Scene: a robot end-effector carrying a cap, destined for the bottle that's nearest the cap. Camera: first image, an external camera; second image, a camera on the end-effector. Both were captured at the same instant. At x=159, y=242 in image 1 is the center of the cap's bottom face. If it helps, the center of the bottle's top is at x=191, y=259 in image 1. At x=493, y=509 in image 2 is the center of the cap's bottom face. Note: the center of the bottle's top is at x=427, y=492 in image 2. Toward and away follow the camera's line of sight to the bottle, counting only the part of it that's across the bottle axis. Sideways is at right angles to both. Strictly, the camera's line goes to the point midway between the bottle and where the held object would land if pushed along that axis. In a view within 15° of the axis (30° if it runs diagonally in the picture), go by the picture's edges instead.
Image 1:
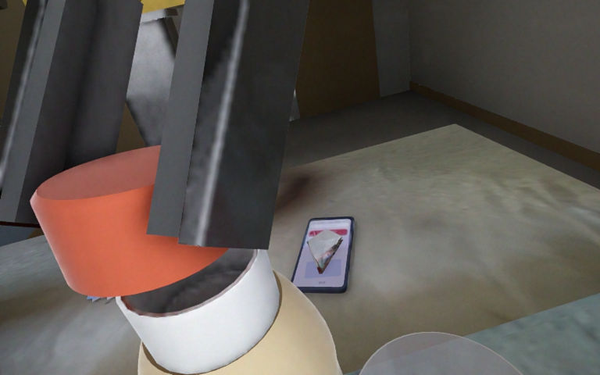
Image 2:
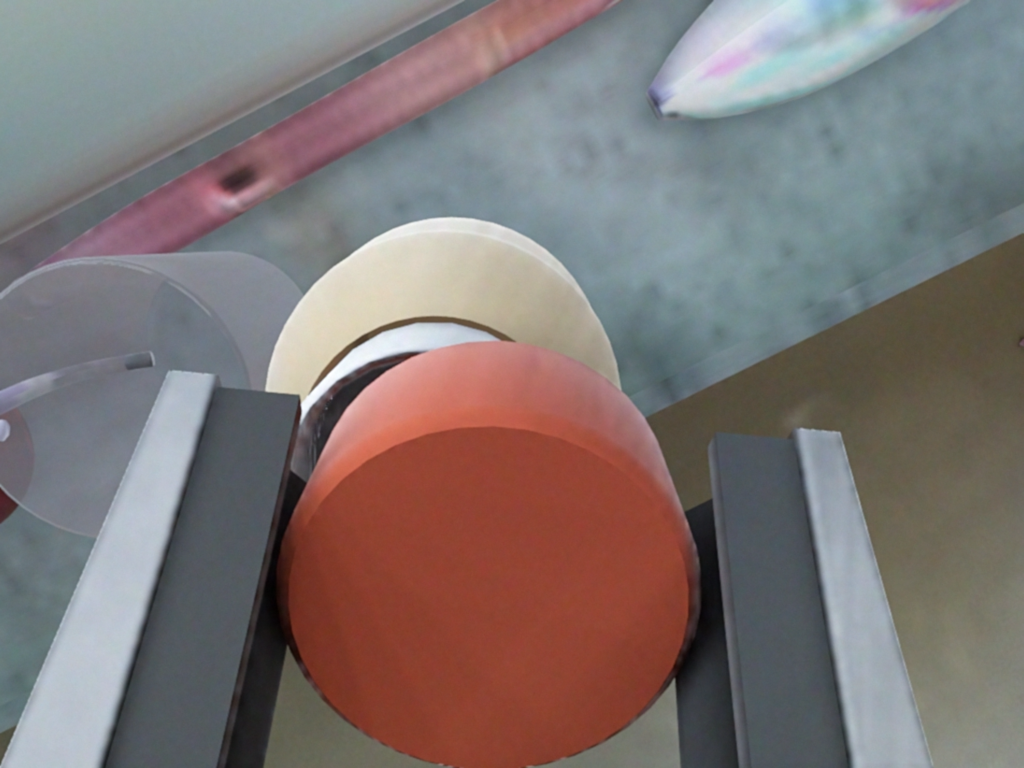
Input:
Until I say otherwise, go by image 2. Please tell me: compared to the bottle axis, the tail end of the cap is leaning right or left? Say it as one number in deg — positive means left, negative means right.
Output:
1
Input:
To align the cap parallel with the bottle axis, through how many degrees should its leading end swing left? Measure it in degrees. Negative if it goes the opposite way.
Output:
1
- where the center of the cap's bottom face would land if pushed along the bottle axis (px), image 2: x=492, y=495
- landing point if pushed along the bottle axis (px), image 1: x=166, y=256
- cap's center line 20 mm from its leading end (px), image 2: x=488, y=610
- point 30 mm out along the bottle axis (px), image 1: x=138, y=147
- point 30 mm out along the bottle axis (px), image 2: x=407, y=601
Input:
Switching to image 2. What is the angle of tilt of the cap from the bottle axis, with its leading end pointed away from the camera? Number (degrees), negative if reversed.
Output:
-9
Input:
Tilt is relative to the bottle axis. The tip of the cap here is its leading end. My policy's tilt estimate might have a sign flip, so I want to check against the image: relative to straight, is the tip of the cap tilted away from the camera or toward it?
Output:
The tip is tilted toward the camera.
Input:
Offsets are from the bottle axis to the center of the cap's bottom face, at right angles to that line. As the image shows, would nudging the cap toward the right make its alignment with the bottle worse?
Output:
Yes
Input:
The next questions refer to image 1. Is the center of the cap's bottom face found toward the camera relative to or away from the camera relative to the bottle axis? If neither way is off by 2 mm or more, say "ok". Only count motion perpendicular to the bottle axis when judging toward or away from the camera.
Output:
away
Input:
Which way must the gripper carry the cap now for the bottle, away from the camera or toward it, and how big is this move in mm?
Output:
Toward the camera, 6.0 mm.
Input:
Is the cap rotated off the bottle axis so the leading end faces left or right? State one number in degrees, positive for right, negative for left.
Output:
-8
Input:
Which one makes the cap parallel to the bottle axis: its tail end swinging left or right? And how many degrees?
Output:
left, 8 degrees
